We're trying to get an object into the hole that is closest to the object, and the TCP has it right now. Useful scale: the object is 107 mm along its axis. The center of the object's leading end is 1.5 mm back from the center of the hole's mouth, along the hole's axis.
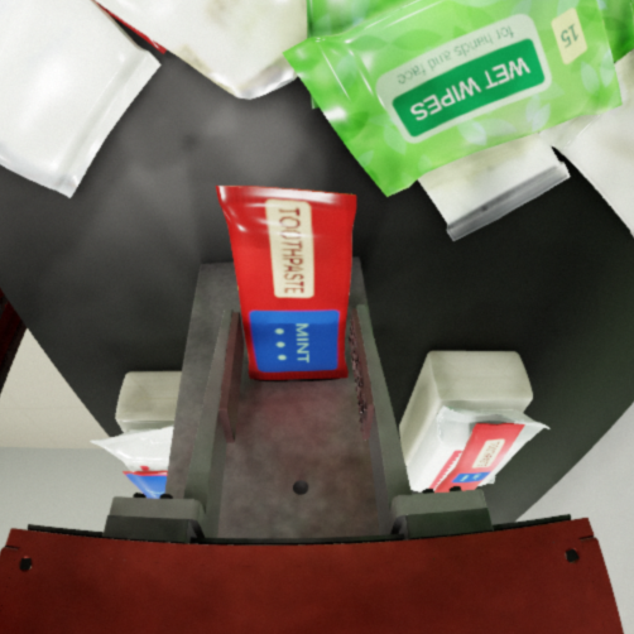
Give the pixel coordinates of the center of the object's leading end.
(298, 378)

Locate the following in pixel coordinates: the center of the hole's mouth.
(298, 376)

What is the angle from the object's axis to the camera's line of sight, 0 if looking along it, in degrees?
36°

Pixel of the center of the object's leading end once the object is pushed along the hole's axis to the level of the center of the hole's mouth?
(298, 380)

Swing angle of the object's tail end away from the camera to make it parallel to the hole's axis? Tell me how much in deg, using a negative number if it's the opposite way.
0

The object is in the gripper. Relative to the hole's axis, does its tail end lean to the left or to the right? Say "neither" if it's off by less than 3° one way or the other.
neither

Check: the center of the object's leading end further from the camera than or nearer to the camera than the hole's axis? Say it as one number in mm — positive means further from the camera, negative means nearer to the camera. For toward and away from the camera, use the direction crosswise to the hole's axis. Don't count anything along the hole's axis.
-2.4

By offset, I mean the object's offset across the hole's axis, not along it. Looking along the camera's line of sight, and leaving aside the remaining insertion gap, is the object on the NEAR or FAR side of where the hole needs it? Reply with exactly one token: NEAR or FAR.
NEAR
